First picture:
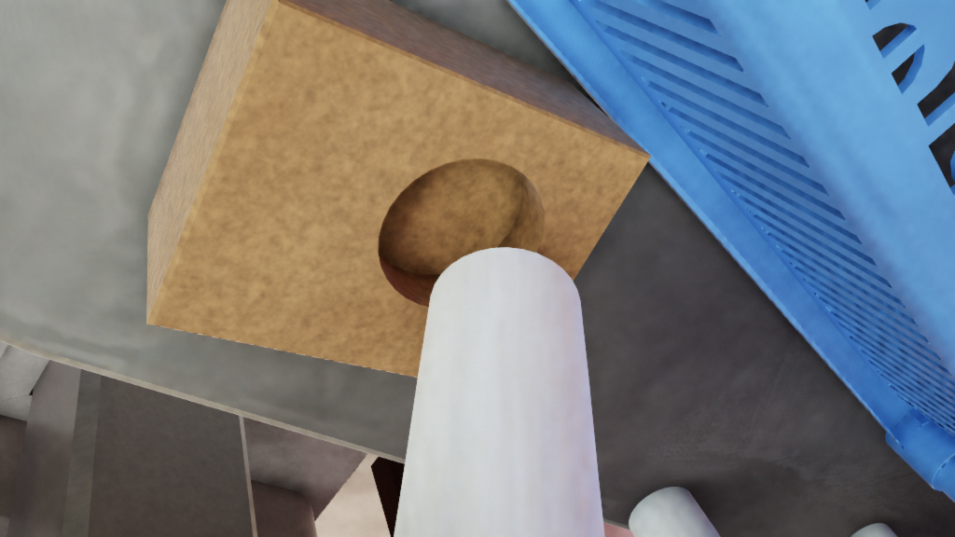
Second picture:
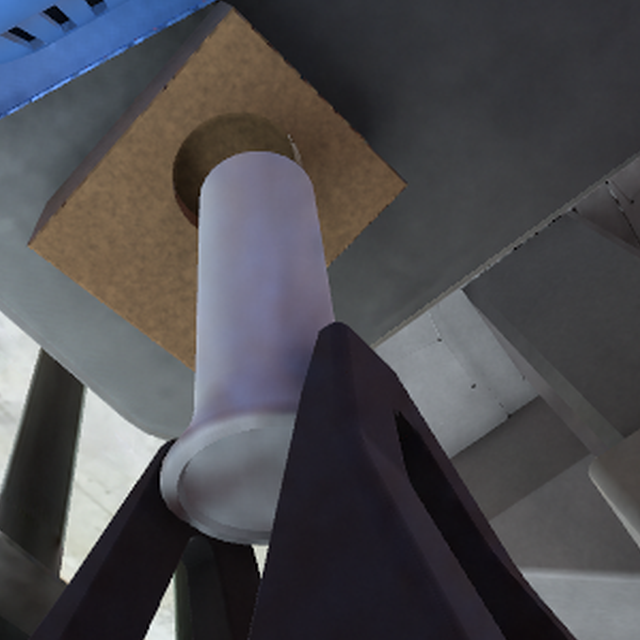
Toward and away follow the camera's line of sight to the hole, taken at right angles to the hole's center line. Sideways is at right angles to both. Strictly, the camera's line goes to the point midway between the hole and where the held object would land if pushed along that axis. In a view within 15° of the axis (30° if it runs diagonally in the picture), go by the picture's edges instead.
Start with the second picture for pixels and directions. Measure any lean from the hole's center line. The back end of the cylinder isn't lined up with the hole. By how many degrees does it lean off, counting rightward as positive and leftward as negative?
-11°

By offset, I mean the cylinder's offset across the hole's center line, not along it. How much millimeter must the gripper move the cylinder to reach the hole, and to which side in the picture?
2.0 mm to the left

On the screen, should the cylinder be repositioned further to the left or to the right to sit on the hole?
It should be repositioned further to the left.

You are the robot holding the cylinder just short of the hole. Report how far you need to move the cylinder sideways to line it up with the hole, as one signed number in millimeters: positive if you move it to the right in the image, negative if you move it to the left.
-2.0 mm

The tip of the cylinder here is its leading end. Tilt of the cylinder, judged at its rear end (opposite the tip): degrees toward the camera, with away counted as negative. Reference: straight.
-18°
